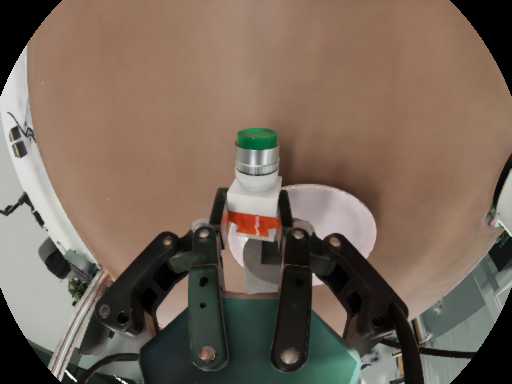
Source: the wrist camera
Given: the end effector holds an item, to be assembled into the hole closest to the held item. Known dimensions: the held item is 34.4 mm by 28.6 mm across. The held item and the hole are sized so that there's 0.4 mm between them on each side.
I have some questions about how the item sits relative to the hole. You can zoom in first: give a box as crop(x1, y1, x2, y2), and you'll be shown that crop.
crop(120, 130, 350, 360)
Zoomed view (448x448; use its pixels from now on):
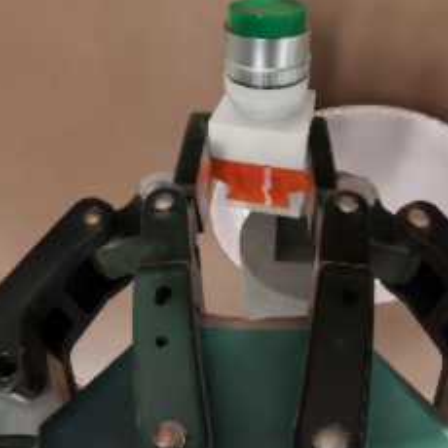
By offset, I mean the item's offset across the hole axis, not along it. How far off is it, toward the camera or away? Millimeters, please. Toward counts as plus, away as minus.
+8 mm
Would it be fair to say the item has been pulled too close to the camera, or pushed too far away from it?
pulled
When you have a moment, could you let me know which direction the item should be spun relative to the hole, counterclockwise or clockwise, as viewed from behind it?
Counterclockwise
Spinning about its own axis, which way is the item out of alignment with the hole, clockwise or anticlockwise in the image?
It's out clockwise.
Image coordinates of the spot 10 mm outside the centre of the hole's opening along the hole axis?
(314, 224)
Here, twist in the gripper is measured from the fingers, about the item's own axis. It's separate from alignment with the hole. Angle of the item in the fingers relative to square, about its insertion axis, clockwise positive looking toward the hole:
+11°
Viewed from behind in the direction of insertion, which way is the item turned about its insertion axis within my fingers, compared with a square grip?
Clockwise
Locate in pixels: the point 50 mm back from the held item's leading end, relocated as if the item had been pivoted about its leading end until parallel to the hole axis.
(266, 98)
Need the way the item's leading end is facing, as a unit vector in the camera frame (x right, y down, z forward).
[-0.01, 0.83, 0.56]
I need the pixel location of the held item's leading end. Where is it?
(264, 203)
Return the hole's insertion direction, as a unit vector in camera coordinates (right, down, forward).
[-0.01, 0.84, 0.55]
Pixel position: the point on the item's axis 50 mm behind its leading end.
(266, 99)
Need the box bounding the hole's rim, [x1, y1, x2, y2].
[274, 214, 350, 263]
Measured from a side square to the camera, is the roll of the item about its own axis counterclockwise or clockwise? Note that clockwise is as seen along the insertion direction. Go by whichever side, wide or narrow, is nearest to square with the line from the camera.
Clockwise
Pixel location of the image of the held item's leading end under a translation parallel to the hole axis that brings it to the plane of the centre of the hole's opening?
(264, 247)
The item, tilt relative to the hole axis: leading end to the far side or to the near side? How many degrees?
Far side, 1 deg
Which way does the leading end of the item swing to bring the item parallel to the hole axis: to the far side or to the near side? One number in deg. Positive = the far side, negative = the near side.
-1
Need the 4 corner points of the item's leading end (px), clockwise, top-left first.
(232, 189), (302, 200), (299, 218), (226, 206)
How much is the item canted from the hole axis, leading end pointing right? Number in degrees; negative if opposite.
0
